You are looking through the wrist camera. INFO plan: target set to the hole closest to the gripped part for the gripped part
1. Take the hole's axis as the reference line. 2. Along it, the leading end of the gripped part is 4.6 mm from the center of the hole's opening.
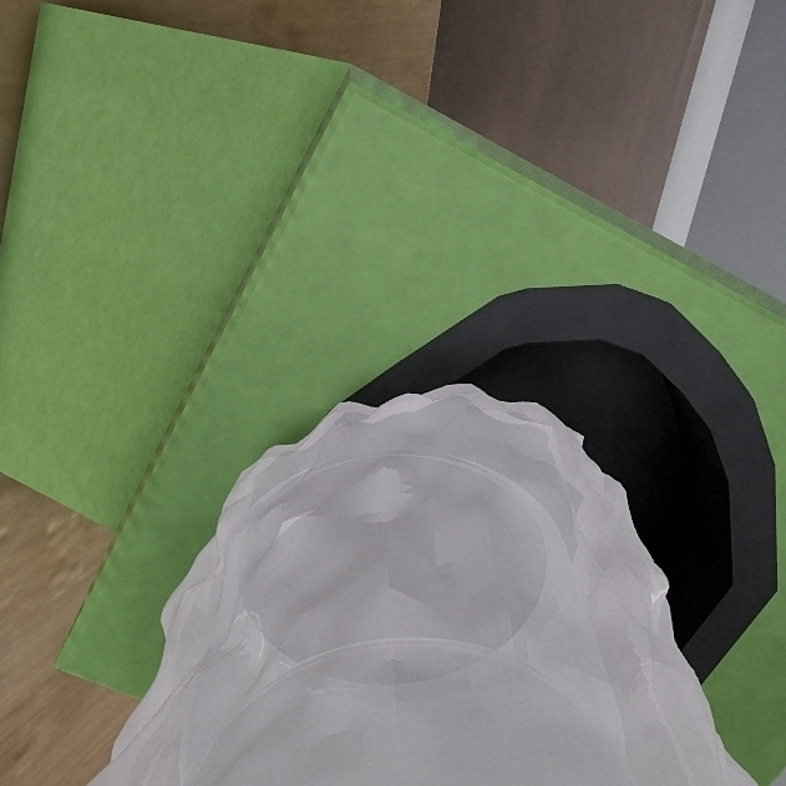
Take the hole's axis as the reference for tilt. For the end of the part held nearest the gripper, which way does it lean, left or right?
left

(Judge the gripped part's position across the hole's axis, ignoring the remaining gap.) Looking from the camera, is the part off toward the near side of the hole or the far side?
Near side

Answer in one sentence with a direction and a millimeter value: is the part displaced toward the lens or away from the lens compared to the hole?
It is displaced 5.8 mm toward the lens.

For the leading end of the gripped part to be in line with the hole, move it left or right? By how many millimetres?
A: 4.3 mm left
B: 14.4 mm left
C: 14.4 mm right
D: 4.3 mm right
C

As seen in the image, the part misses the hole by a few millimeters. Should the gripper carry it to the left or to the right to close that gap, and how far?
To the right, 14.4 mm

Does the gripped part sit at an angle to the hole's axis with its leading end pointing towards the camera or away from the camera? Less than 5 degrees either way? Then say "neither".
Towards

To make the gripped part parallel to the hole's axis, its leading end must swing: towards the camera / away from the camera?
Away
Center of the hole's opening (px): [527, 559]
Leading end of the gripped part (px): [413, 566]
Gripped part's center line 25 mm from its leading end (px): [429, 750]
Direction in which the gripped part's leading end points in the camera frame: [-0.04, -0.44, 0.90]
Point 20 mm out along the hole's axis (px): [563, 671]
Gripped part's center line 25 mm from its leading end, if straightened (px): [430, 727]
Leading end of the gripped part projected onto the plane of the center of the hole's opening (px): [410, 544]
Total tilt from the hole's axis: 7 degrees
